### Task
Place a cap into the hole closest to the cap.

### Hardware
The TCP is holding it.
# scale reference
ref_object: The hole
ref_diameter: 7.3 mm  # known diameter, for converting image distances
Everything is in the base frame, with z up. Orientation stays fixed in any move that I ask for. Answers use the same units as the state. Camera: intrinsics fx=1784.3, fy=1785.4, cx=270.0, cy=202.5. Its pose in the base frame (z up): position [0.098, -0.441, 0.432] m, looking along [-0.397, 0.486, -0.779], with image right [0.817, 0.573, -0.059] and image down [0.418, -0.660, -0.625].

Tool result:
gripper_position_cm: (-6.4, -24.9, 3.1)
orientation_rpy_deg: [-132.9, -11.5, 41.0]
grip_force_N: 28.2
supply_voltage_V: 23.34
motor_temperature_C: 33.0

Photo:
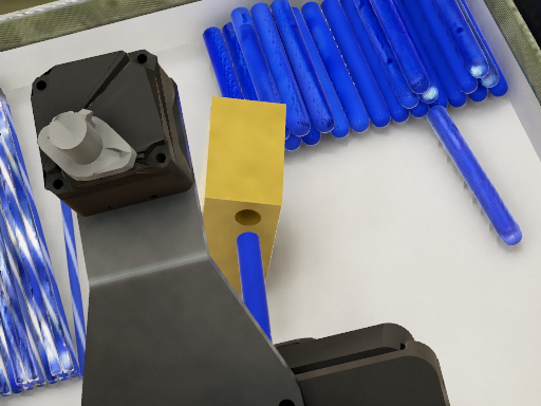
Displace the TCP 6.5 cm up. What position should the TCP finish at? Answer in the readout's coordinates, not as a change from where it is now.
(-6.4, -24.9, 9.6)

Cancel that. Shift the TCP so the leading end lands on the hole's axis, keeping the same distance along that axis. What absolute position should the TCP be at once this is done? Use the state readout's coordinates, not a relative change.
(-6.4, -24.9, 3.3)
